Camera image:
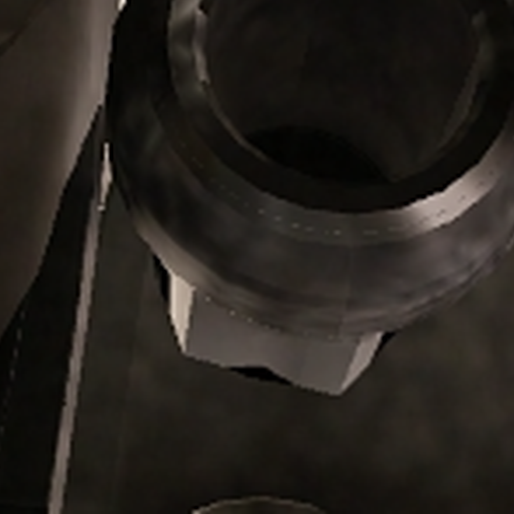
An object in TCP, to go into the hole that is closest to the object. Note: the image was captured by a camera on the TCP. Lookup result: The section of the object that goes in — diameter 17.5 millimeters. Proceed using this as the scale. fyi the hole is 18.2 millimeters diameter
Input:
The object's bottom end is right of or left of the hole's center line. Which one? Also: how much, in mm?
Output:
left, 0.5 mm
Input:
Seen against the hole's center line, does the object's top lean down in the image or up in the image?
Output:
up
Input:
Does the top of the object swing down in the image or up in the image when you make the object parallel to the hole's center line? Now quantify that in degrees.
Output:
down, 13°
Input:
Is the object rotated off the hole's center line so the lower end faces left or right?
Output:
left
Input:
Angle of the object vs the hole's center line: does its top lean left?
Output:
no
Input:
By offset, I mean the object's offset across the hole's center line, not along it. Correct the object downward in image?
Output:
No
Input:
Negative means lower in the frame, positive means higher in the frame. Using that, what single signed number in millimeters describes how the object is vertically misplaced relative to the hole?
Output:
-2.6 mm
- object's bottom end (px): (289, 248)
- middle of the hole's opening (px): (288, 240)
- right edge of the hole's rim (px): (426, 240)
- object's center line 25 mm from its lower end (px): (335, 73)
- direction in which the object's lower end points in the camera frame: [-0.02, 0.53, 0.85]
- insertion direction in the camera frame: [0.05, 0.32, 0.95]
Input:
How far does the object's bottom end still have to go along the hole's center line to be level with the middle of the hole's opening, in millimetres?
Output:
Hard to tell from nearly end-on: probably 19 to 34 mm. A side view would help.
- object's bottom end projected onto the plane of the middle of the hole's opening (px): (281, 281)
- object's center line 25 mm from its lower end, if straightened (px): (302, 193)
